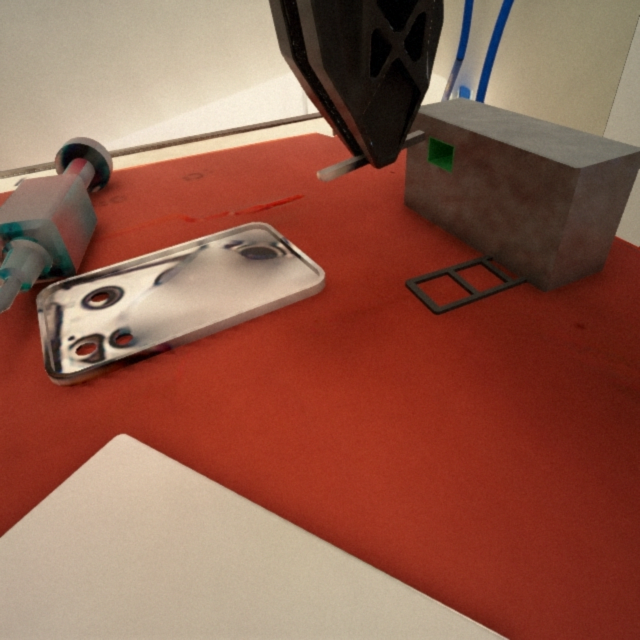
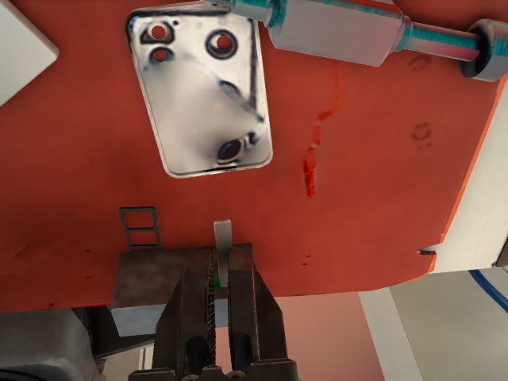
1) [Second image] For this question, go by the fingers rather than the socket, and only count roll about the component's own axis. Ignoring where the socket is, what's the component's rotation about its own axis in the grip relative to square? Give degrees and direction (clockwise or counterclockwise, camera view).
14° counterclockwise
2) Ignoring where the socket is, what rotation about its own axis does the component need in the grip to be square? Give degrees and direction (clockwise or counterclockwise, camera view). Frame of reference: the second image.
14° clockwise
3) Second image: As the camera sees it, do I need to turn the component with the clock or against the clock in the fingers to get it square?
with
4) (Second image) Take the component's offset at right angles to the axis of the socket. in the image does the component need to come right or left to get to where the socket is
left
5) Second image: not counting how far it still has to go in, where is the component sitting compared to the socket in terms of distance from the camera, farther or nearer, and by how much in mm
nearer, 4.8 mm
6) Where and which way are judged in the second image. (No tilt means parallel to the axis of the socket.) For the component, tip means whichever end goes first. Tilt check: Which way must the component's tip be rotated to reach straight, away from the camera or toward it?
The tip must be rotated 9° away from the camera.
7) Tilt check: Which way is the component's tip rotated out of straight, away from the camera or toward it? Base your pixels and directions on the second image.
The tip is rotated 9° toward the camera.
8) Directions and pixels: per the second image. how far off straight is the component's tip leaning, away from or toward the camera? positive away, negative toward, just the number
-9°
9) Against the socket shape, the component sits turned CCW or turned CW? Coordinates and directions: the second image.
CCW
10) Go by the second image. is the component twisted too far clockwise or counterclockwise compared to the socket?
counterclockwise
